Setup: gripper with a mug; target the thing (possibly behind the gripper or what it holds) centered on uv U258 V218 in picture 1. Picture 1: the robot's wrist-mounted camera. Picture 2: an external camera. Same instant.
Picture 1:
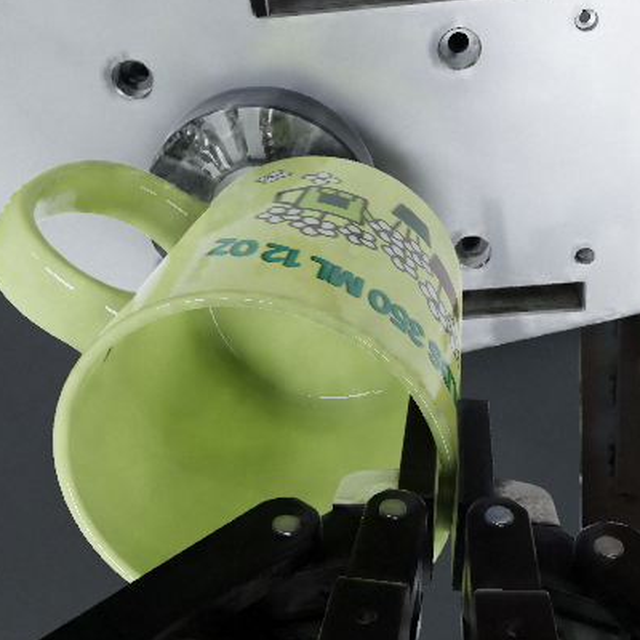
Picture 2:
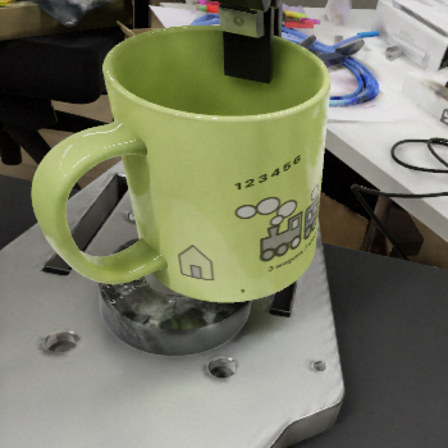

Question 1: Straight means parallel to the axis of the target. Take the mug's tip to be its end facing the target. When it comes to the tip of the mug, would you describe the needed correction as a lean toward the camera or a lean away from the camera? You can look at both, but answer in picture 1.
Toward
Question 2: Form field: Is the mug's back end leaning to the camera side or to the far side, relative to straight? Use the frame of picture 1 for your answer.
The back end leans 6° to the camera side.
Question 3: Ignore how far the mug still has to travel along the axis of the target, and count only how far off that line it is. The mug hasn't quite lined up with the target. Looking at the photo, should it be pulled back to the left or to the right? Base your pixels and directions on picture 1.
It should be pulled back to the left.
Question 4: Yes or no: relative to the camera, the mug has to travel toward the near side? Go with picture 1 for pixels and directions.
Yes
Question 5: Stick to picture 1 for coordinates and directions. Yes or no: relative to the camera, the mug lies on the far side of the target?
Yes
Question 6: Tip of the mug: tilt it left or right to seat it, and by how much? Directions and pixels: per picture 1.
Left by 6°
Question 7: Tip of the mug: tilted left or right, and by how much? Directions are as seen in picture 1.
Right by 6°
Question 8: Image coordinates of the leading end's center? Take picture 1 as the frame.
(323, 286)
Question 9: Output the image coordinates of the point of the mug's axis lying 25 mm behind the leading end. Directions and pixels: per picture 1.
(309, 324)
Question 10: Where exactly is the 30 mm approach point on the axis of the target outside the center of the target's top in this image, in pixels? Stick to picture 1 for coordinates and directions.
(242, 269)
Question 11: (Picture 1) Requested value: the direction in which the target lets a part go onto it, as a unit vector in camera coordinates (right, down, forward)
[0.03, -0.49, 0.87]
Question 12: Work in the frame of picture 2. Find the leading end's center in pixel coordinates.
(232, 244)
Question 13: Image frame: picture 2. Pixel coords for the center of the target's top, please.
(181, 274)
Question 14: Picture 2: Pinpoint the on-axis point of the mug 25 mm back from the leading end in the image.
(230, 205)
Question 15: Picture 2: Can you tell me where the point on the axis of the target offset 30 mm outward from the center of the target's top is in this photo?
(185, 227)
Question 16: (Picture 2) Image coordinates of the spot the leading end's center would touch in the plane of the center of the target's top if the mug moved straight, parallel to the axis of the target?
(230, 259)
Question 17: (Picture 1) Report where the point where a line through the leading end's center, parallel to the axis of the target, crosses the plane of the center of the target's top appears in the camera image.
(326, 268)
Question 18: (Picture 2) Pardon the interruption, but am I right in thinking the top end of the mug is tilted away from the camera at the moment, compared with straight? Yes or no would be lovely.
No
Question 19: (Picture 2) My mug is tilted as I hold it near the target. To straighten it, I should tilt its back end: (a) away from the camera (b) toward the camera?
a
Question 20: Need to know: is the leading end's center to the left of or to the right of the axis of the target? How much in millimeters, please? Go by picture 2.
right, 22.4 mm
